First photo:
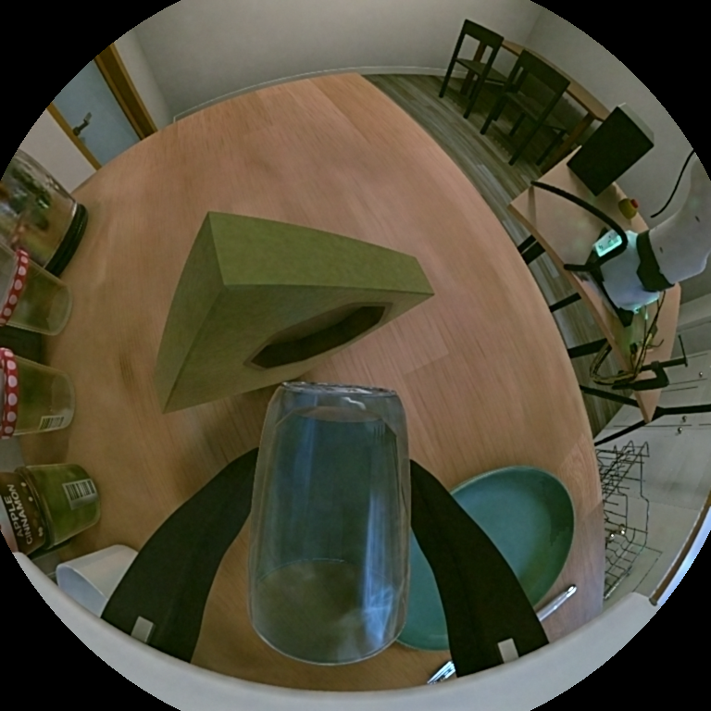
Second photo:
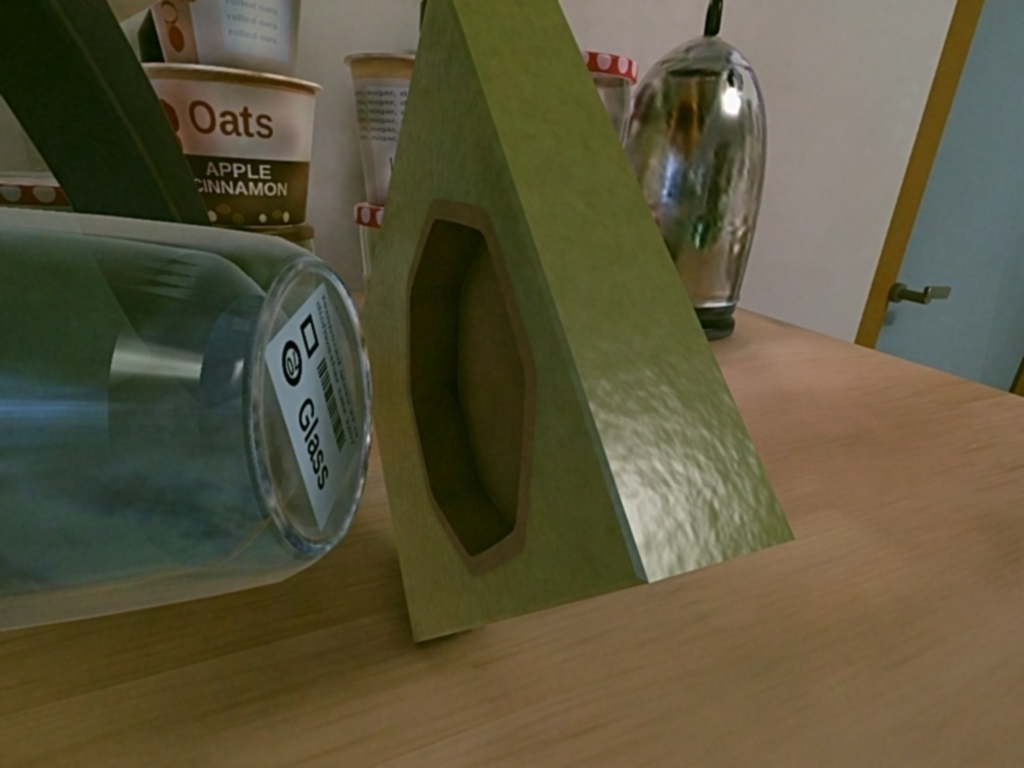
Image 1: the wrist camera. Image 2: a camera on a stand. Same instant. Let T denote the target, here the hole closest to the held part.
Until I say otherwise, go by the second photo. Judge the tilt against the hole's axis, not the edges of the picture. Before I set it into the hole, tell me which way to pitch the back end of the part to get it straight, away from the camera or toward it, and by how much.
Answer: Toward the camera by 27°

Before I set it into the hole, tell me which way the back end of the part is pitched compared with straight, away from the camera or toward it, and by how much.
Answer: Away from the camera by 27°

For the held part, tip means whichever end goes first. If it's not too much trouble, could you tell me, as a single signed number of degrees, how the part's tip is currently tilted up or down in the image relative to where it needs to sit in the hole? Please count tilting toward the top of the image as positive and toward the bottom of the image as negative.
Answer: -3°
